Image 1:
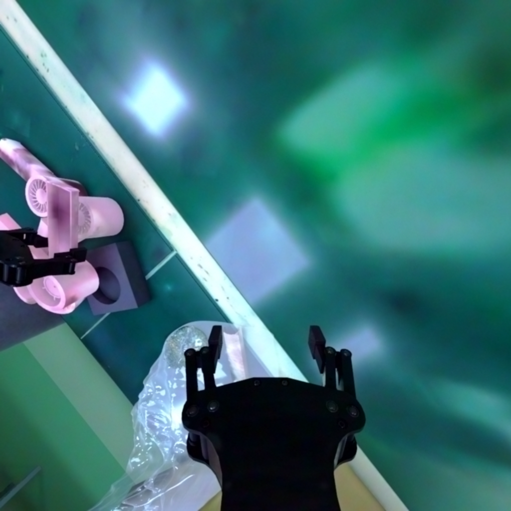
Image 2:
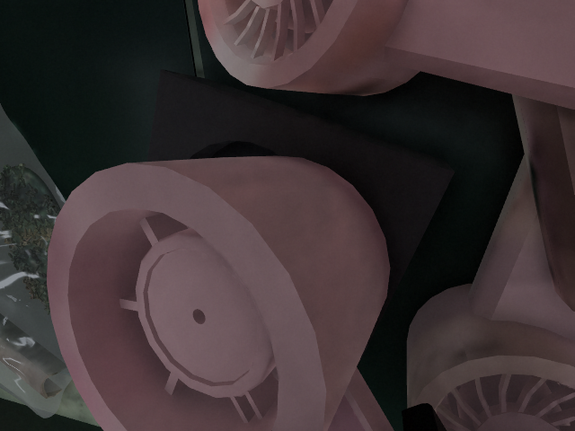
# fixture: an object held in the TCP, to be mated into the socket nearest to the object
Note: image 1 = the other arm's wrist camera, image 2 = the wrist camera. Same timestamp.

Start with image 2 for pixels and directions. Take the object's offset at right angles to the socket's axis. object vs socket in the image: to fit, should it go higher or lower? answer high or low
high
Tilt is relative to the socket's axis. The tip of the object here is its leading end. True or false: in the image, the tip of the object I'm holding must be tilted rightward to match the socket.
False
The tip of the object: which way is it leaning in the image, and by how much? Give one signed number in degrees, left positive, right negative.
-7°
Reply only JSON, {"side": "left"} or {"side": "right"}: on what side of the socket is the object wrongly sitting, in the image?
{"side": "right"}
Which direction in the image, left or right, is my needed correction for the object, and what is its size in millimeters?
Left, 26.1 mm
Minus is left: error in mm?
26.1 mm
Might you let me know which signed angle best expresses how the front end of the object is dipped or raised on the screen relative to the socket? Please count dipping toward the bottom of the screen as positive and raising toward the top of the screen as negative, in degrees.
+3°
